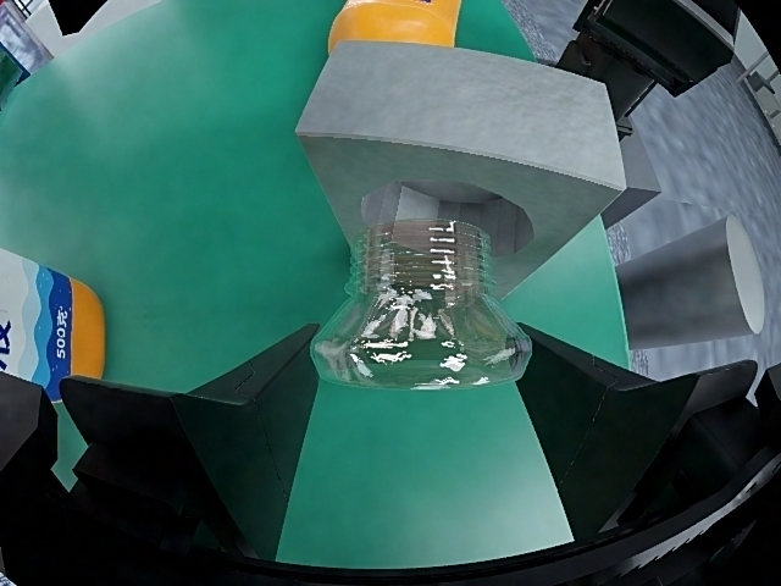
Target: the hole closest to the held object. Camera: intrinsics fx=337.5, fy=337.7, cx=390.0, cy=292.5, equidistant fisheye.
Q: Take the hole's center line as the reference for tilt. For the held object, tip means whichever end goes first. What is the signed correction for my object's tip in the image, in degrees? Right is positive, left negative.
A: 10°
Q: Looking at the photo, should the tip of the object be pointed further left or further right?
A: It should be pointed further right.
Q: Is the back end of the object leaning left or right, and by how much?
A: Right, 10°
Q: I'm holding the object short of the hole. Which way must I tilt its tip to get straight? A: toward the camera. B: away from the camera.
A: B
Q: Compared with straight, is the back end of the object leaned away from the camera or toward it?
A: Away from the camera
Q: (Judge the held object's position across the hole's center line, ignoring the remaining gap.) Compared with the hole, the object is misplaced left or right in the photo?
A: Left
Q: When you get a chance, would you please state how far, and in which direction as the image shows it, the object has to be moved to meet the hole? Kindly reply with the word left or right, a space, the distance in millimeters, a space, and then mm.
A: right 7.3 mm
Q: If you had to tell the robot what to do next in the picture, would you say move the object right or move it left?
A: I'd say move it right.
